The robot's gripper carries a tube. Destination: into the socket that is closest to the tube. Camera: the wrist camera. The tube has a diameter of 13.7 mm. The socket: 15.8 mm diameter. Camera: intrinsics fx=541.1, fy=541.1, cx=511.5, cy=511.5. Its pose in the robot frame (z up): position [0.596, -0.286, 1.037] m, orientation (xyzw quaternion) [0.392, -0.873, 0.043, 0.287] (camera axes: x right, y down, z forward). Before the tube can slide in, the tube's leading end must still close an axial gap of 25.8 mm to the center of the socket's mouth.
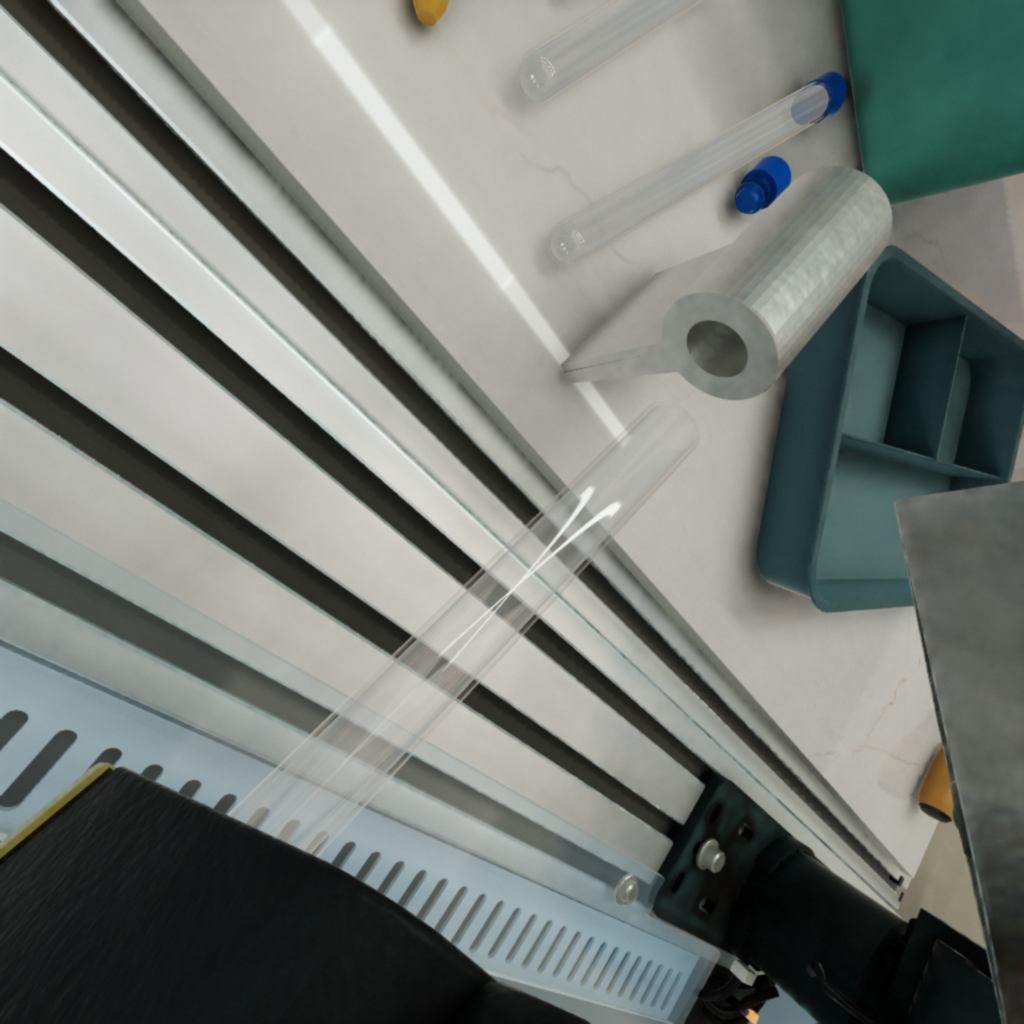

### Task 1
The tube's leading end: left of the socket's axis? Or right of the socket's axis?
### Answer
right
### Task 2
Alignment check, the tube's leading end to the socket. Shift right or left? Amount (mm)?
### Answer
4.3 mm left
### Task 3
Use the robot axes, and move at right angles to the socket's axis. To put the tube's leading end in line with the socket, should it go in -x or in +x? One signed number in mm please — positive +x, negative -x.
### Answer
+2.3
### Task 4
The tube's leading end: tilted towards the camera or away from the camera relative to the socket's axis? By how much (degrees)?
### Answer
7° away
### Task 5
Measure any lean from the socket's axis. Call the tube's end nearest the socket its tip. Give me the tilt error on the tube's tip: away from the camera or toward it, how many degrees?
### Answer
Away from the camera, 7°
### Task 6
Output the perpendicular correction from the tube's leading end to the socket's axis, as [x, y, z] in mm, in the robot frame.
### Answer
[2.3, 0.0, -4.1]
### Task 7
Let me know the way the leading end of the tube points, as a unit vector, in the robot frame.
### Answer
[-0.10, -0.99, -0.08]
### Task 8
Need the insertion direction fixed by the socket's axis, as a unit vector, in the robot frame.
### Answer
[0.00, -1.00, 0.00]
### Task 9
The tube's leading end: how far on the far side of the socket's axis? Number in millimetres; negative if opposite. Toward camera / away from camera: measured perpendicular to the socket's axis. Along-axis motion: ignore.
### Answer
-2.1
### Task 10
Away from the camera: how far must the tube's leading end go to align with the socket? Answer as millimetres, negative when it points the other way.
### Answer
+2.1
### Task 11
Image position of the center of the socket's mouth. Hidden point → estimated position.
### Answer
x=716, y=349
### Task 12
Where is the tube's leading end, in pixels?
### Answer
x=671, y=427
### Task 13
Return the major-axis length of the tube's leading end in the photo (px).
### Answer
63
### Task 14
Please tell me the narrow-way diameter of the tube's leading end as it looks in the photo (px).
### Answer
44
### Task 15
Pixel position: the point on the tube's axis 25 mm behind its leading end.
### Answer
x=603, y=497
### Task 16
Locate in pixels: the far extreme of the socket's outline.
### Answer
x=700, y=367
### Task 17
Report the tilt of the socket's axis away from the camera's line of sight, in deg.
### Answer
47
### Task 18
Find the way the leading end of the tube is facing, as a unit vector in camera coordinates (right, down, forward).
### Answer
[0.67, -0.62, 0.41]
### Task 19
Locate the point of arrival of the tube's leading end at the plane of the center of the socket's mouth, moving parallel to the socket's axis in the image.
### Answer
x=734, y=356
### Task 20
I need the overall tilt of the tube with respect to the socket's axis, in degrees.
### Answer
7
